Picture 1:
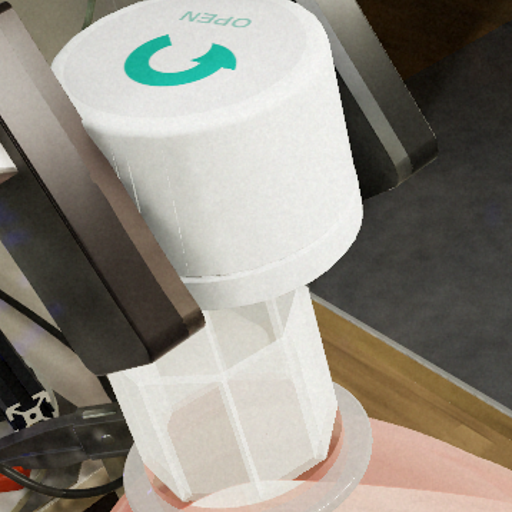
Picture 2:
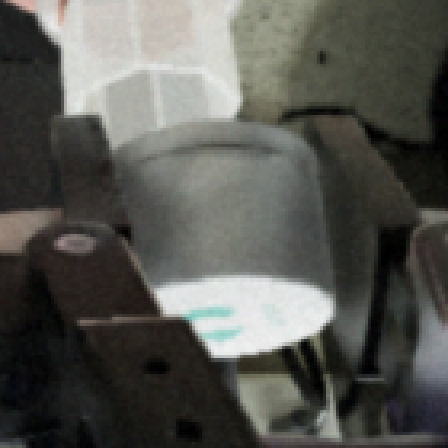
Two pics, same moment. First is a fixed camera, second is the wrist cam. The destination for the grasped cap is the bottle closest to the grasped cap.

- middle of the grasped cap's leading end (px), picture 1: (230, 226)
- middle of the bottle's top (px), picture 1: (202, 317)
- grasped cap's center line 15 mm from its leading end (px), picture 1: (202, 117)
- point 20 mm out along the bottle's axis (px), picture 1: (157, 175)
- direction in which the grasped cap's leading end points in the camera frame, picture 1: [0.09, 0.70, 0.71]
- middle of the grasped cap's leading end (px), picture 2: (205, 172)
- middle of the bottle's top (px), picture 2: (152, 116)
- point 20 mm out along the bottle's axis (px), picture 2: (167, 233)
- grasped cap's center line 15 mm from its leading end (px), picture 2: (216, 267)
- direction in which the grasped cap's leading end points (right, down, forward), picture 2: [-0.01, -0.86, 0.50]
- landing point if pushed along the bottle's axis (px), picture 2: (197, 118)
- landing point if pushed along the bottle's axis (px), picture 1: (249, 291)
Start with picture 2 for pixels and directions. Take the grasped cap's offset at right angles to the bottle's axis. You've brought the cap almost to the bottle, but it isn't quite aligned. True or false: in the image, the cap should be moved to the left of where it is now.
True
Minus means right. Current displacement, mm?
-6.5 mm
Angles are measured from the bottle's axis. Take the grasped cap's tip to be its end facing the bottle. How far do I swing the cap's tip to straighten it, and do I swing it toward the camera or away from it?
4°, away from the camera
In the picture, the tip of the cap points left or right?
right
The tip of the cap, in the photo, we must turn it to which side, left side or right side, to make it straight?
left
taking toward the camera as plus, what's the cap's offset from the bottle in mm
-2.2 mm
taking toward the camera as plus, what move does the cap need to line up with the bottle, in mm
+2.2 mm
